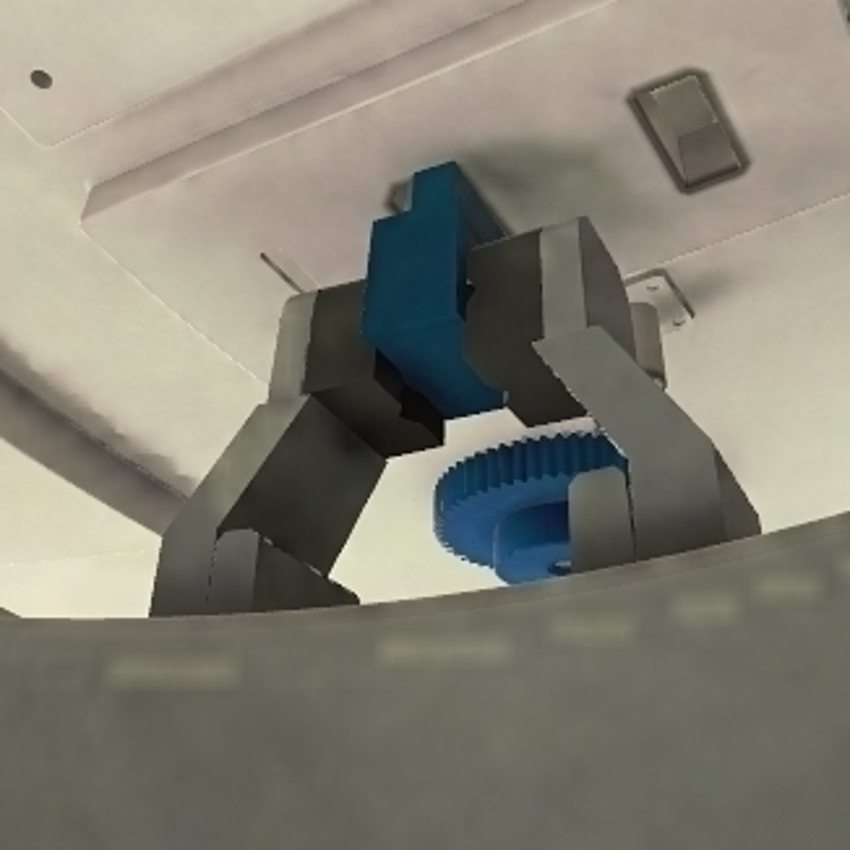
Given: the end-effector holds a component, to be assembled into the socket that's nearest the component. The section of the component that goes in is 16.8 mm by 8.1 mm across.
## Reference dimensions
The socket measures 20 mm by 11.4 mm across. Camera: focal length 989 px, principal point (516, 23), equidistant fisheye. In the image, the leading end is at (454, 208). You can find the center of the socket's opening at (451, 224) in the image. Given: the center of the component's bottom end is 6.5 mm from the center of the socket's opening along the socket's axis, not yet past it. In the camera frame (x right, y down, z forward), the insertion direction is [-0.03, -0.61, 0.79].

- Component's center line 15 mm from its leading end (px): (451, 297)
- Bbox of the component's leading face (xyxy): [409, 160, 503, 246]
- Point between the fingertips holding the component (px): (455, 277)
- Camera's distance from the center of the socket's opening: 14.5 cm
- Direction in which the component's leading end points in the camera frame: [-0.01, -0.61, 0.80]
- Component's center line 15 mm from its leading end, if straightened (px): (453, 297)
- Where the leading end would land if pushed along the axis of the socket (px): (455, 173)

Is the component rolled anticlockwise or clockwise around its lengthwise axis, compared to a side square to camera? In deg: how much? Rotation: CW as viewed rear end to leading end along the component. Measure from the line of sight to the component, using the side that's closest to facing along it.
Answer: 28° anticlockwise

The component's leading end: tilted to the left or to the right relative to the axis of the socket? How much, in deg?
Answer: 1° right

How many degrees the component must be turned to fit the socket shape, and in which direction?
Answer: 4° counterclockwise

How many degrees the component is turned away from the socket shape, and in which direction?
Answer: 4° clockwise

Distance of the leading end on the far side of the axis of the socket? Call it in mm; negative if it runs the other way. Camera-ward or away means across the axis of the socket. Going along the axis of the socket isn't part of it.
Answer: -11

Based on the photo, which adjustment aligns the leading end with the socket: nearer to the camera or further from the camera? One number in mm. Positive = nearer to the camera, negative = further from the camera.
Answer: -11
